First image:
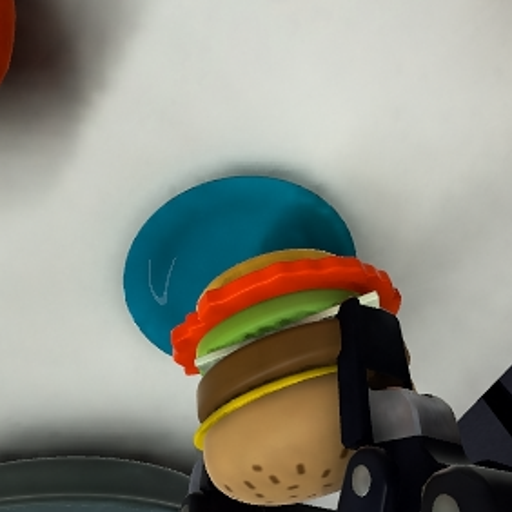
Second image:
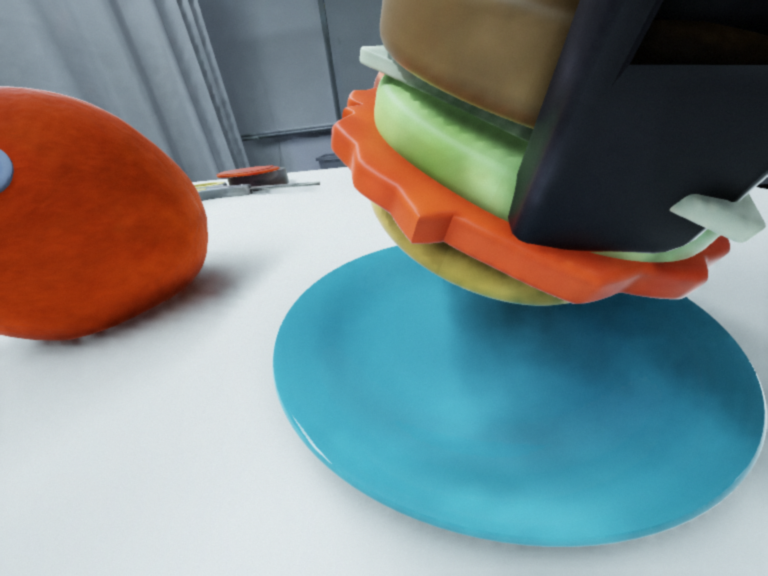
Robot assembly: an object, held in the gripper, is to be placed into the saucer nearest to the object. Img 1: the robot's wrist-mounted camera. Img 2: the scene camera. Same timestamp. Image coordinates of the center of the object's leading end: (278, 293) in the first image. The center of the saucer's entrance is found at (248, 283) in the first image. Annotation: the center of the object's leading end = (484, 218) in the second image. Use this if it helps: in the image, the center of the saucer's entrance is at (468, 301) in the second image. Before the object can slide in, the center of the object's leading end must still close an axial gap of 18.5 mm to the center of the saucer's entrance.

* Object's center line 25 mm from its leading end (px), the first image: (291, 355)
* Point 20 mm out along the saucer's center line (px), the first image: (252, 312)
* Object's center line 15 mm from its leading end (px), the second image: (512, 162)
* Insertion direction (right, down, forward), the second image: [0.10, 0.87, 0.48]
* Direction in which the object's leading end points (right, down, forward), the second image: [-0.16, 0.66, 0.74]
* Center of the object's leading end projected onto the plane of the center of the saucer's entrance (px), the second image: (479, 280)
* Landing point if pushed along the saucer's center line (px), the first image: (272, 269)

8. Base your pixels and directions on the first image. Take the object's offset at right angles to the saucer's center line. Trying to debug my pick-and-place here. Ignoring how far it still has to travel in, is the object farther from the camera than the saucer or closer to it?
Closer

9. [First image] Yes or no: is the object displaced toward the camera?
Yes

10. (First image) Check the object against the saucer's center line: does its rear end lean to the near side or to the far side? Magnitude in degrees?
Far side, 24 deg

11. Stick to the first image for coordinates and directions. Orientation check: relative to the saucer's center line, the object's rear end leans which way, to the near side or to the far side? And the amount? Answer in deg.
Far side, 24 deg

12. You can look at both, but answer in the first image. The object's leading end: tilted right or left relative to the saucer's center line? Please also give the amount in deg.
Left, 1 deg

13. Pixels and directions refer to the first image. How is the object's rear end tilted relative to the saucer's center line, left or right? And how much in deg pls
Right, 1 deg

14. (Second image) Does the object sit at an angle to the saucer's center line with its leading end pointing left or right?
Left

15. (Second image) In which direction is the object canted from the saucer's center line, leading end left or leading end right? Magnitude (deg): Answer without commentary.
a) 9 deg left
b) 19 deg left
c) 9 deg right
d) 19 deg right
b

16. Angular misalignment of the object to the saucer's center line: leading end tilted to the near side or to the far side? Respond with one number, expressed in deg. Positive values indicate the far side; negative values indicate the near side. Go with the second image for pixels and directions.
15

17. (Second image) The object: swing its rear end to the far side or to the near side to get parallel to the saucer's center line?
Far side
